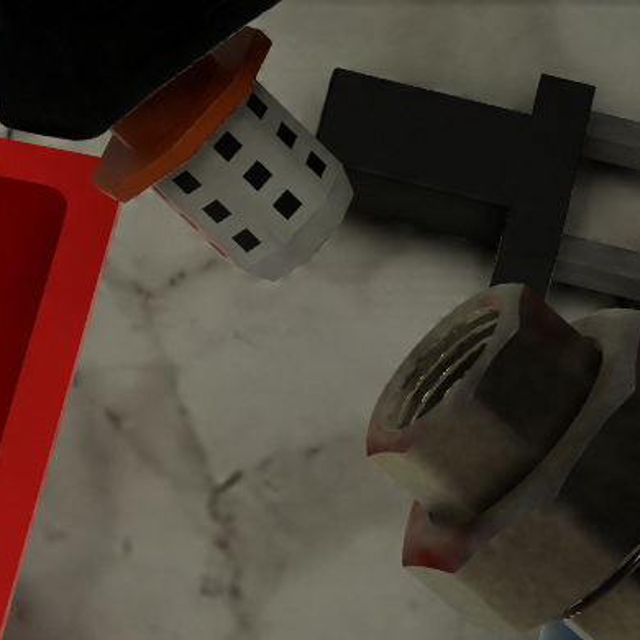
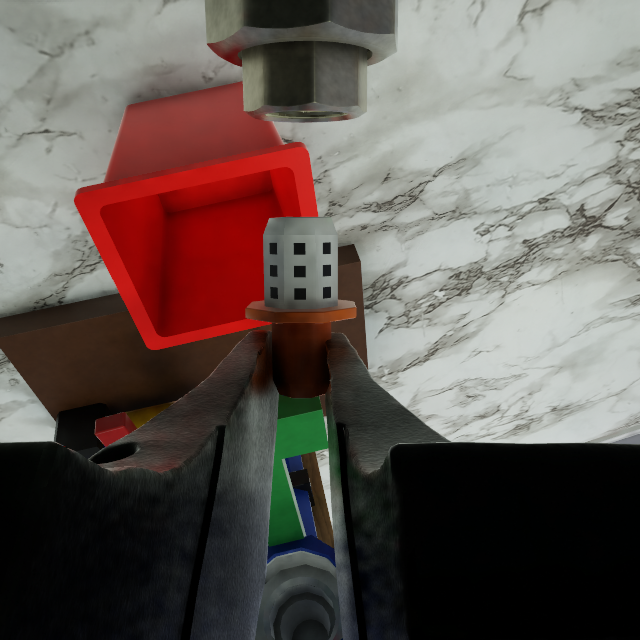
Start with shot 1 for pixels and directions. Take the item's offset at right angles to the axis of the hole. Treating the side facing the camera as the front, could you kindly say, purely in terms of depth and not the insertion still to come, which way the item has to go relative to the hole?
Toward the front
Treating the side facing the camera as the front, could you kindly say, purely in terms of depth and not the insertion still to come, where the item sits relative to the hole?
Behind it
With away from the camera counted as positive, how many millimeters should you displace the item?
-1.2 mm
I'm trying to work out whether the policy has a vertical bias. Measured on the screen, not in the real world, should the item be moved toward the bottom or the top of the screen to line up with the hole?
Bottom
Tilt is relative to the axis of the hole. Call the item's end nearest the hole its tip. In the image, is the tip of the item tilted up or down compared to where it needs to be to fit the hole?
down
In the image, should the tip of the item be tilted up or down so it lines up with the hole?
up
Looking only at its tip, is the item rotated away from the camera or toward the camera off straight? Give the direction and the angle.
Away from the camera, 2°
